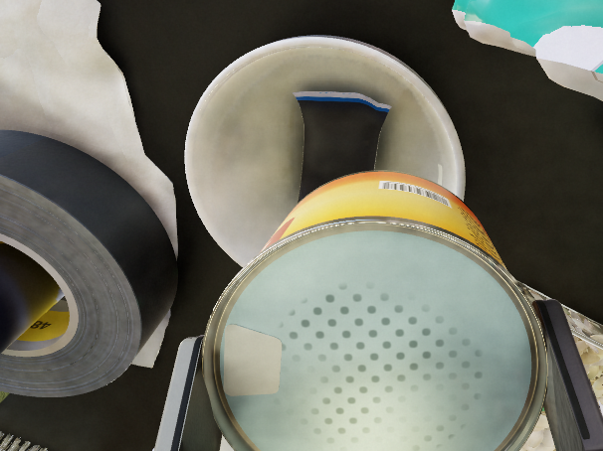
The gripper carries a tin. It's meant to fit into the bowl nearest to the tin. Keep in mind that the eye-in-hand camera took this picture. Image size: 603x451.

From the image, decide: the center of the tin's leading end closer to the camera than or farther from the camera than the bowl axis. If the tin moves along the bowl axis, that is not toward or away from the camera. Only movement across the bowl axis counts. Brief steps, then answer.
Leading end at (382, 282), bowl at (324, 188)
Gap along the axis ≈ 35.2 mm
Pushed straight in, it lands at (386, 235)
Its miss has a component of 32.0 px farther from the camera
Scale that way ≈ 2.09 px/mm
Offset = 32.0 / 2.09 = 15.3 mm
Answer: Farther
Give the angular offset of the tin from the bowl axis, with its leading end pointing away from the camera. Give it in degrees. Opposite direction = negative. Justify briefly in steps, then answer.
If it were straight, the tin would be seen about 35° from end-on
It's seen about 25° from end-on
Its rear end leans 35 - 25 = 10° closer to the camera, so its leading end points farther from the camera
Answer: 10
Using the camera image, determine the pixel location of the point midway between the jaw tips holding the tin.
(372, 294)
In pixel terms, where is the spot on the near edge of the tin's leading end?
(411, 173)
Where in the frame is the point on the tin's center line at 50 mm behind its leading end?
(376, 362)
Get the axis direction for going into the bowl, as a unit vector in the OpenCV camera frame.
[0.03, -0.48, 0.88]
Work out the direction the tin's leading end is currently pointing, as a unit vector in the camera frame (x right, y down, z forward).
[0.00, -0.32, 0.95]
